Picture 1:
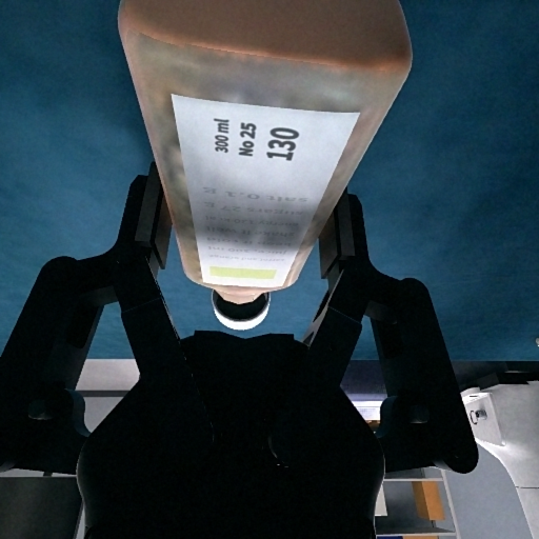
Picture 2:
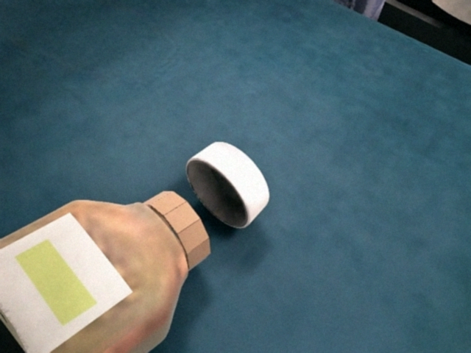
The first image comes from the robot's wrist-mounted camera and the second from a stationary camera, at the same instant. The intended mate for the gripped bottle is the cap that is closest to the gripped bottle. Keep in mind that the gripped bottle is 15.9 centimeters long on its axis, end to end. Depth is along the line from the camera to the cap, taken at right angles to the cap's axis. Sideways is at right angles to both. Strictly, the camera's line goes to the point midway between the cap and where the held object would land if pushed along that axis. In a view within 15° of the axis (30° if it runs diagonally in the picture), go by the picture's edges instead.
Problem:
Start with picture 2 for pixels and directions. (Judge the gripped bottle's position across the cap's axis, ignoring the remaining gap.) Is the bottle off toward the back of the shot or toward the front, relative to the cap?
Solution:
Toward the back

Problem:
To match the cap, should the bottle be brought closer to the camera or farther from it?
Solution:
Closer

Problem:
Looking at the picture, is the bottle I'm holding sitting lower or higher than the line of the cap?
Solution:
lower

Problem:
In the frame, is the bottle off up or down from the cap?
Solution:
down

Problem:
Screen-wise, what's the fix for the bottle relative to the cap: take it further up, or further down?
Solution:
Take it further up on the screen.

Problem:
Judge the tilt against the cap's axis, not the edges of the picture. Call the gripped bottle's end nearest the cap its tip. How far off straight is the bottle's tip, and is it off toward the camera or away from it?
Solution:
6°, away from the camera

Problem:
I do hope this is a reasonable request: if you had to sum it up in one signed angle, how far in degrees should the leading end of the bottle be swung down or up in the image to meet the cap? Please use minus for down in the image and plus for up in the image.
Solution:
+8°

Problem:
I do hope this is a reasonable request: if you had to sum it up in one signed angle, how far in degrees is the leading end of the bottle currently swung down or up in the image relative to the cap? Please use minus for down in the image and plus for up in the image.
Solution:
-8°

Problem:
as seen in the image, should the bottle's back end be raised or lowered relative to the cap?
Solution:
it should be lowered.
